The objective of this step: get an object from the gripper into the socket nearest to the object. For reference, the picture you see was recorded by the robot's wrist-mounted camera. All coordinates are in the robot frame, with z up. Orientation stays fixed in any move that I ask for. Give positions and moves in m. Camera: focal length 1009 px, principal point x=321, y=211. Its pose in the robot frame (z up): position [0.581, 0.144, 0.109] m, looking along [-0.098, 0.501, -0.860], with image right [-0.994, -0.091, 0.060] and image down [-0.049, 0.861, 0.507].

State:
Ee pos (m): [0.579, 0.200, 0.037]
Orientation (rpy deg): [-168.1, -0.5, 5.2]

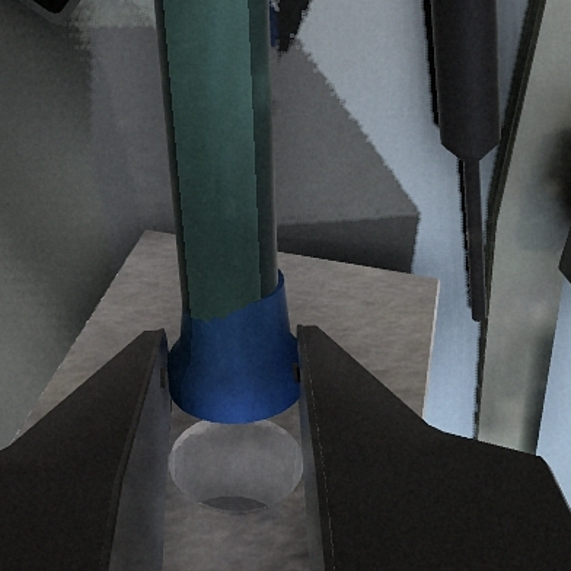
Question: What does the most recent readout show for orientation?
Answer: [-168.1, -0.5, 5.2]
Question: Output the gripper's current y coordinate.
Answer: 0.200
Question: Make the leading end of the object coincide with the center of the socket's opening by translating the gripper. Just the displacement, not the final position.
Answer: [0.000, 0.010, -0.002]
